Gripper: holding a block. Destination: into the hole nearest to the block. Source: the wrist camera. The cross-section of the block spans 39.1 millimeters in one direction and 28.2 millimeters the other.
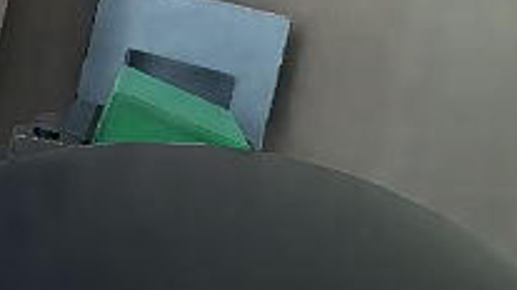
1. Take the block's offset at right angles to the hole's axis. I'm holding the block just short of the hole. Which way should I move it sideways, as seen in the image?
Right.
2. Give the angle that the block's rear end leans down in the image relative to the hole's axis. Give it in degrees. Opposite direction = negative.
+1
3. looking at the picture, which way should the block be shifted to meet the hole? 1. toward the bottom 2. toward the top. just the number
2
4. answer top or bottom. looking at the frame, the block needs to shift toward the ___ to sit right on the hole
top
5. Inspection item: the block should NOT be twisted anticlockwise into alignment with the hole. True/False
False
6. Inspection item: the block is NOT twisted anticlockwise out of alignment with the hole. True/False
True
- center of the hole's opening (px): (164,135)
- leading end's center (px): (145,161)
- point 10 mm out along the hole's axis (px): (159,143)
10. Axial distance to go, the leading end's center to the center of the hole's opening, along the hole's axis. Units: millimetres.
Unclear from nearly end-on: probably 2 to 24 mm. A side view would settle it.
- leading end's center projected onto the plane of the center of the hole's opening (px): (154,144)
